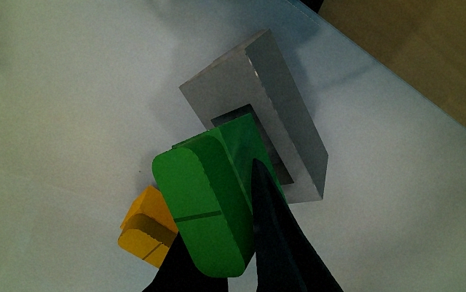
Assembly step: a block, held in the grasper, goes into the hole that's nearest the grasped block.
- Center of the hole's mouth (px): [252, 151]
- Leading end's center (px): [248, 167]
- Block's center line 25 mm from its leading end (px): [230, 184]
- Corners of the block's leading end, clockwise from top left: [210, 129], [250, 112], [289, 208], [246, 215]
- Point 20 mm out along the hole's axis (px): [242, 171]
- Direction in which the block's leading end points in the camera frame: [0.44, -0.28, 0.85]
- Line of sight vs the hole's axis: 41°
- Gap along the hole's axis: 14.9 mm
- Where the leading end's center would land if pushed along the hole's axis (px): [255, 153]

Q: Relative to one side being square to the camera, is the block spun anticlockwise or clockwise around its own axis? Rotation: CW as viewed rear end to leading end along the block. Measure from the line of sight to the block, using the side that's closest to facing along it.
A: Clockwise

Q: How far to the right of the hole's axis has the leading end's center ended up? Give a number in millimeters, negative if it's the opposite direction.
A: +2.3

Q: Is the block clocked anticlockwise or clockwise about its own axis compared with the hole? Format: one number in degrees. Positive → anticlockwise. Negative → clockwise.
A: +1

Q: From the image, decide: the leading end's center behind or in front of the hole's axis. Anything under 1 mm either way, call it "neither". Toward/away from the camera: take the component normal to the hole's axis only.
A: neither

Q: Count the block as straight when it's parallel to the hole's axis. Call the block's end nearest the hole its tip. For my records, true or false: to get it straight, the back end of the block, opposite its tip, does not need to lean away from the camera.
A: False

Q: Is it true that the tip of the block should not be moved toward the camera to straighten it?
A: No

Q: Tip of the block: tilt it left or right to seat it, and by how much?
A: Left by 11°
